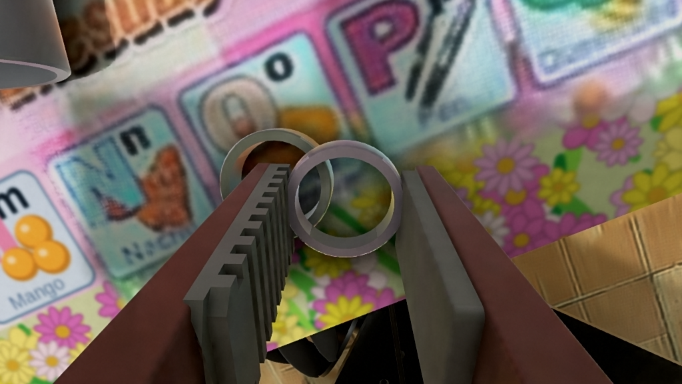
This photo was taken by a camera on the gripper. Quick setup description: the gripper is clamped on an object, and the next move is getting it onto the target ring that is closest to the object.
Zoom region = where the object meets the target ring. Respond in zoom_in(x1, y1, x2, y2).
zoom_in(110, 4, 490, 384)
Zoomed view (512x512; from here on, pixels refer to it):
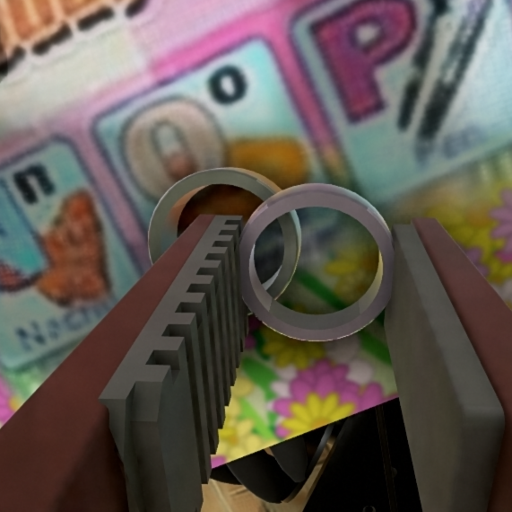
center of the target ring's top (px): [222, 246]
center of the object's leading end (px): [316, 259]
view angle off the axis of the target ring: 17 degrees
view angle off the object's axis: 22 degrees
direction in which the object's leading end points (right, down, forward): [0.03, -0.36, 0.93]
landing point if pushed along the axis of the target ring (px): [316, 256]
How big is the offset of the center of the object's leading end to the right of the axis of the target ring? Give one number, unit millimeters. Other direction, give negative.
15.0
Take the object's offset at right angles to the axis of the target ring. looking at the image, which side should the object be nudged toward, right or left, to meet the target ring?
left
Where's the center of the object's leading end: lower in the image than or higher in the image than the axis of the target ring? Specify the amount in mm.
1.5 mm lower
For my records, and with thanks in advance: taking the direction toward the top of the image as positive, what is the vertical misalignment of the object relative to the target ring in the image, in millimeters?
-1.5 mm
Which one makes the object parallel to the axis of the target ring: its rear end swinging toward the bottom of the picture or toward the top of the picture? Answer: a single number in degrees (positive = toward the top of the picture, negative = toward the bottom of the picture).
9
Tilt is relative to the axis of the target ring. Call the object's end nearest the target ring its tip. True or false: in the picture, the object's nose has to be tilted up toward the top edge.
False
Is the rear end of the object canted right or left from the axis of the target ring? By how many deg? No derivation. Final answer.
0 degrees
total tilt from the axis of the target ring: 9 degrees
